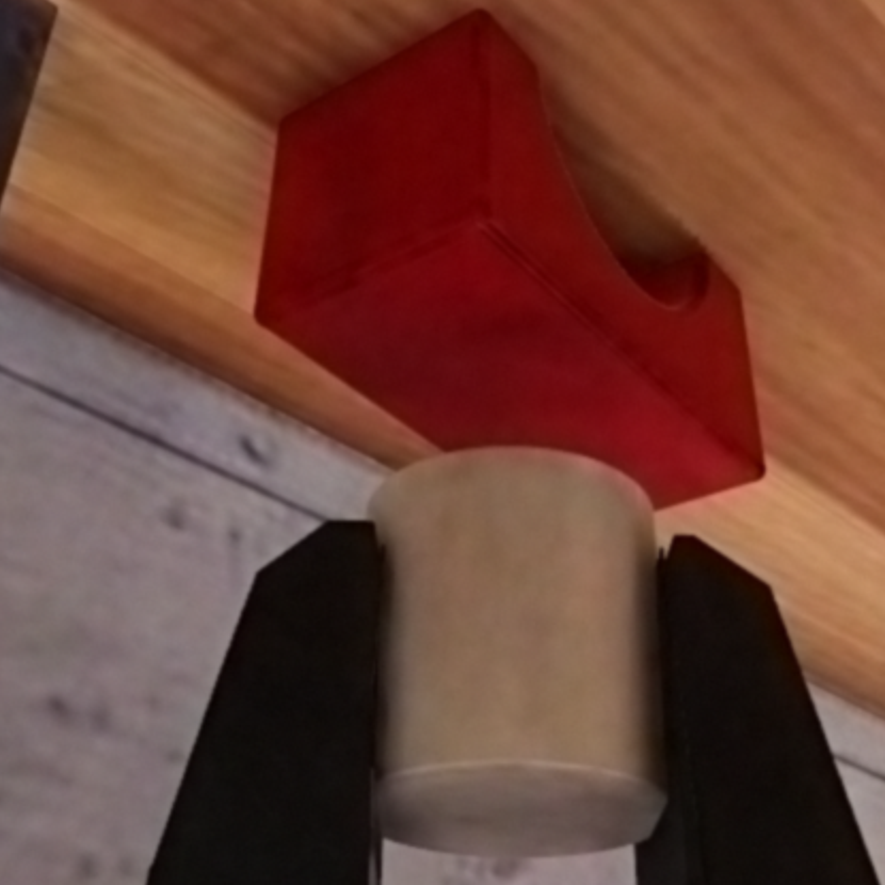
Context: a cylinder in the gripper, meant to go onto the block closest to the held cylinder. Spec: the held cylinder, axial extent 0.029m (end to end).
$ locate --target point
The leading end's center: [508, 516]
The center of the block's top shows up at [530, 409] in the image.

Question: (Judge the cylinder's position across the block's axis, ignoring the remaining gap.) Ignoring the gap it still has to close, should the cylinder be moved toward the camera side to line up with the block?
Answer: No
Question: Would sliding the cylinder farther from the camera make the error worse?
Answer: No
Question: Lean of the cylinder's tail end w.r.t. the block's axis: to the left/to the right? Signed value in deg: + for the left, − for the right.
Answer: 0
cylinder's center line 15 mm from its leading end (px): [509, 660]
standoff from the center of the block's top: 17 mm
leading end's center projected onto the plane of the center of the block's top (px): [508, 376]
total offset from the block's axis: 7 mm
